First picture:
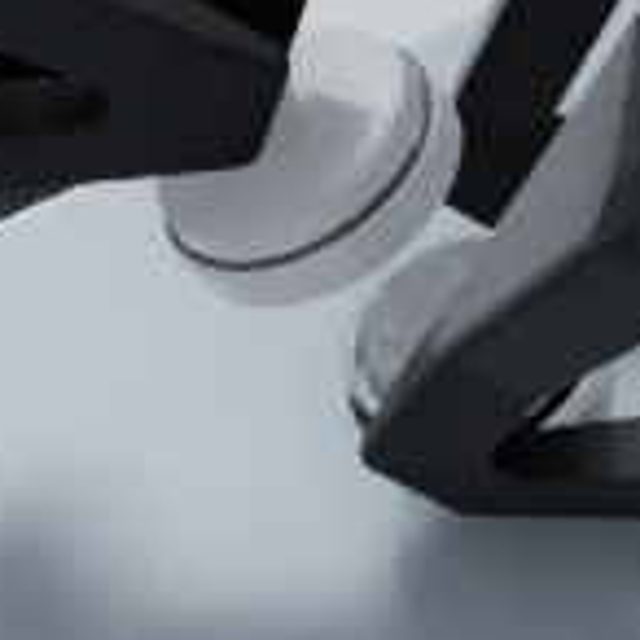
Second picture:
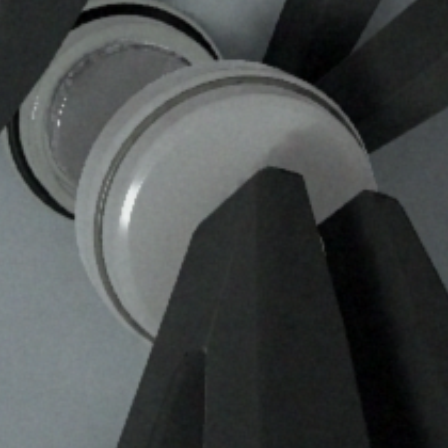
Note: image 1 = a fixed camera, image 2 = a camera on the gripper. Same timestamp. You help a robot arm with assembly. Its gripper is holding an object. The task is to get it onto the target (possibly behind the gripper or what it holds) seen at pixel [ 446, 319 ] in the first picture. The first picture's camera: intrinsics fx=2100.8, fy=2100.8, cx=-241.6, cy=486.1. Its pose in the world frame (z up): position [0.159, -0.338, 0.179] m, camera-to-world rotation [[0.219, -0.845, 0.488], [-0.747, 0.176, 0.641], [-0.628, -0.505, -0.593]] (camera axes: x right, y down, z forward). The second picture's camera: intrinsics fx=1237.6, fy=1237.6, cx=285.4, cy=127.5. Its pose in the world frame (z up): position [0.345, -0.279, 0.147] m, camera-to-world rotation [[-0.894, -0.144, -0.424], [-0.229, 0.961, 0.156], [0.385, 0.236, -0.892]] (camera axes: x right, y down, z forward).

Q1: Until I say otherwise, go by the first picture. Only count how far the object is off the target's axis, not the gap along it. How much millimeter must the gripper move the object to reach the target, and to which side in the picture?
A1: 2 mm to the right
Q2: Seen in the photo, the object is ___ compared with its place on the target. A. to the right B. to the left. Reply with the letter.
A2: B
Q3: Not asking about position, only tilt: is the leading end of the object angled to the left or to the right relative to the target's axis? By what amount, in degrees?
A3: 1.4° left
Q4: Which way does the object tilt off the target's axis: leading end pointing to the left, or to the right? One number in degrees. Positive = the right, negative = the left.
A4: -1.4
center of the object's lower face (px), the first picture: (319, 189)
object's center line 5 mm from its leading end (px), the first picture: (296, 158)
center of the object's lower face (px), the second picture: (220, 204)
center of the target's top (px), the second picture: (137, 128)
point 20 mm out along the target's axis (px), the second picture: (191, 173)
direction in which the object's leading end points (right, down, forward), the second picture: [-0.36, -0.22, 0.91]
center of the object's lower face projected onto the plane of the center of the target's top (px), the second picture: (146, 141)
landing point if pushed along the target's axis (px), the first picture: (433, 332)
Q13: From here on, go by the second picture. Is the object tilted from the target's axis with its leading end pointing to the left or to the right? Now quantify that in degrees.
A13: 1.3° right
